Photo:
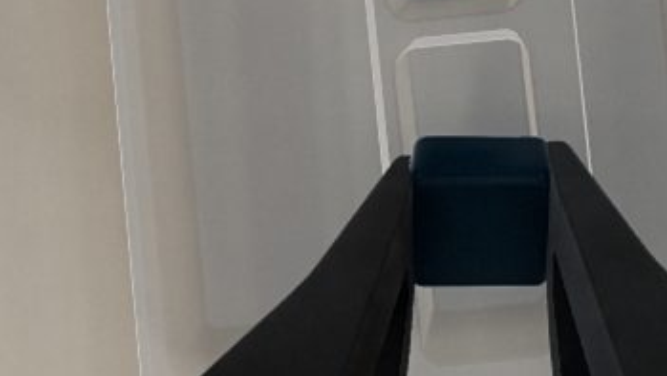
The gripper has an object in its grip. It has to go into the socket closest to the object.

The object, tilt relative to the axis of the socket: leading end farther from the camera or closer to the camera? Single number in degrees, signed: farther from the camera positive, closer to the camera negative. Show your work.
If it were straight, the object would be seen about 23° from end-on
It's seen about 41° from end-on
Its tail end leans 41 - 23 = 18° farther from the camera, so its leading end points closer to the camera
Answer: -18
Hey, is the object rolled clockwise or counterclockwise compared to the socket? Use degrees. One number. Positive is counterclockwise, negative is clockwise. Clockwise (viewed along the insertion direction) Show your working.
Across its leading end, its midline runs from (414, 185) to (545, 186)
Matched to the socket, that would run from (414, 192) to (545, 179)
So it's rolled about 7° clockwise
Answer: -7
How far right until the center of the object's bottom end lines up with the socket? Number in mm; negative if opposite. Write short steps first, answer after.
Leading end at (480, 185), socket at (466, 114)
Gap along the axis ≈ 5.6 mm
Pushed straight in, it lands at (480, 171)
Its miss has a component of 17.0 px right
Scale that way ≈ 6.19 px/mm
Offset = 17.0 / 6.19 = 2.7 mm
Answer: -2.7
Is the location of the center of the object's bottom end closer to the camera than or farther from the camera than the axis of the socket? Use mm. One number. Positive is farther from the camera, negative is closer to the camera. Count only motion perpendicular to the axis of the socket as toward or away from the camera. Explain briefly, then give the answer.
Leading end at (480, 185), socket at (466, 114)
Gap along the axis ≈ 5.6 mm
Pushed straight in, it lands at (480, 171)
Its miss has a component of 55.1 px farther from the camera
Scale that way ≈ 6.25 px/mm
Offset = 55.1 / 6.25 = 8.8 mm
Answer: 8.8
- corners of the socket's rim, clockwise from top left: (391, 50), (528, 36), (542, 180), (405, 193)
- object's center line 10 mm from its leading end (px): (480, 237)
